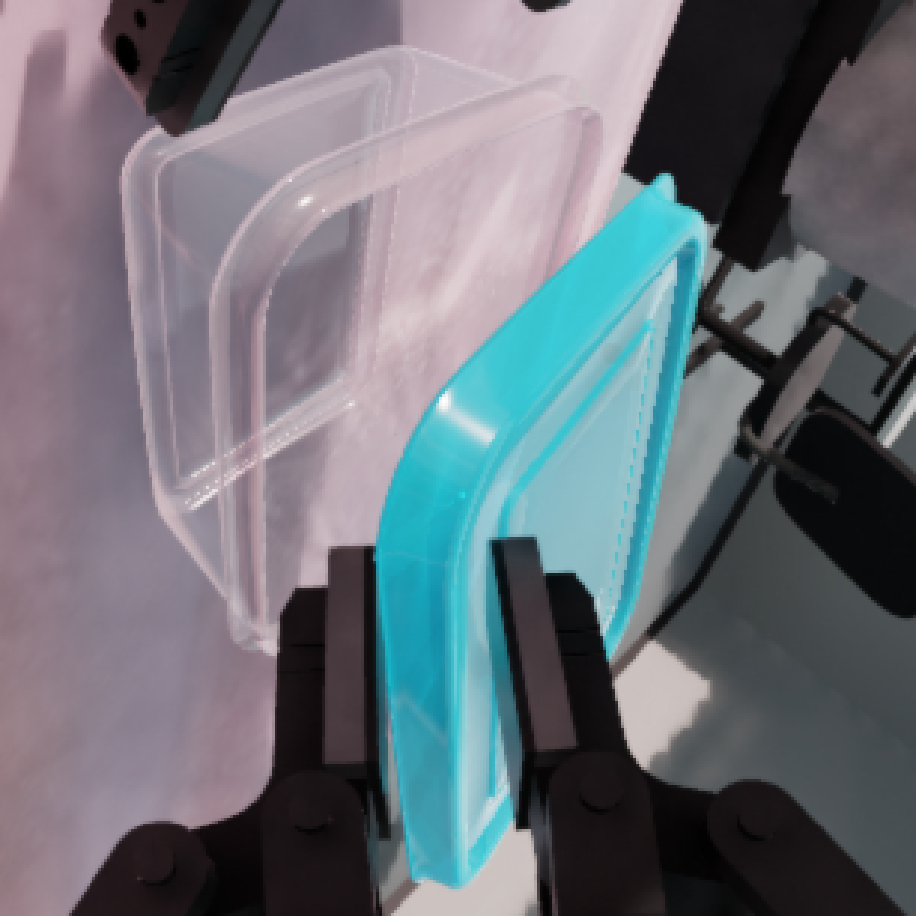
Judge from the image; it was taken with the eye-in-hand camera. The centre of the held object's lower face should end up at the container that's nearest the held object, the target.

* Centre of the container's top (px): (424, 401)
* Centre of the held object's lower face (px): (534, 565)
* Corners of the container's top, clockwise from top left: (255, 237), (624, 83), (508, 484), (262, 684)
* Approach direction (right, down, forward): [-0.76, -0.60, 0.25]
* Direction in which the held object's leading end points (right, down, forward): [-0.88, -0.38, 0.27]
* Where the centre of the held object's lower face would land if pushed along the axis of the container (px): (387, 451)
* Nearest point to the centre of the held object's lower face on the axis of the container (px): (574, 513)
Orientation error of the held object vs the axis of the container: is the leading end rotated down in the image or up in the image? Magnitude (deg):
14.3° down
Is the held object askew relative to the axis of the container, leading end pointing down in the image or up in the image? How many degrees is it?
14.3° down
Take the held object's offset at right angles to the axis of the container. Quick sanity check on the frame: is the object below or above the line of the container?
Below
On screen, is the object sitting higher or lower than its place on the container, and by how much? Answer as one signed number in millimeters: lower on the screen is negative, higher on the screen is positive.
-13.8 mm
